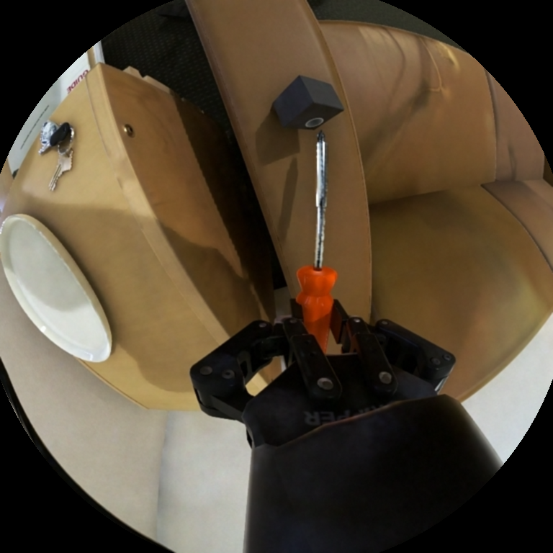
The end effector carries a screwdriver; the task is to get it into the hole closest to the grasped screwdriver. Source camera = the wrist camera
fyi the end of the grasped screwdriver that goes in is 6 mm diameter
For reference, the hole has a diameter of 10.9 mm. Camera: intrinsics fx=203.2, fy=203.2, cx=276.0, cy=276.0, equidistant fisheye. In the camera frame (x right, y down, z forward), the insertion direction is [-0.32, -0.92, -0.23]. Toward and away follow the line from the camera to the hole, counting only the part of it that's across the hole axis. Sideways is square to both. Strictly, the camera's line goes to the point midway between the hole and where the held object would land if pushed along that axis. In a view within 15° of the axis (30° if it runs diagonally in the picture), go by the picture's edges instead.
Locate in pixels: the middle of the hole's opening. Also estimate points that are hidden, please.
(314, 122)
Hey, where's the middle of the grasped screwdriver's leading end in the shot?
(321, 129)
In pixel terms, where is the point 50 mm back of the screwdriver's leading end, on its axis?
(321, 196)
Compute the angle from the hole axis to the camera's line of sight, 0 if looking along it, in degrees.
65.9°
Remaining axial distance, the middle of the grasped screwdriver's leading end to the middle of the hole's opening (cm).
0.41 cm
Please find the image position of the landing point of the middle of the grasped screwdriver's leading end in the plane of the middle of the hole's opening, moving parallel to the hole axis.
(319, 125)
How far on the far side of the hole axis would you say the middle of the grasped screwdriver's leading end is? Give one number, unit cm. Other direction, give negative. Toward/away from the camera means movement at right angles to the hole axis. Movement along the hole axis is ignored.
0.73
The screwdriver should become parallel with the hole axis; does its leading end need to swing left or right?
Left
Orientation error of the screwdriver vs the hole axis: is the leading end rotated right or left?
Right
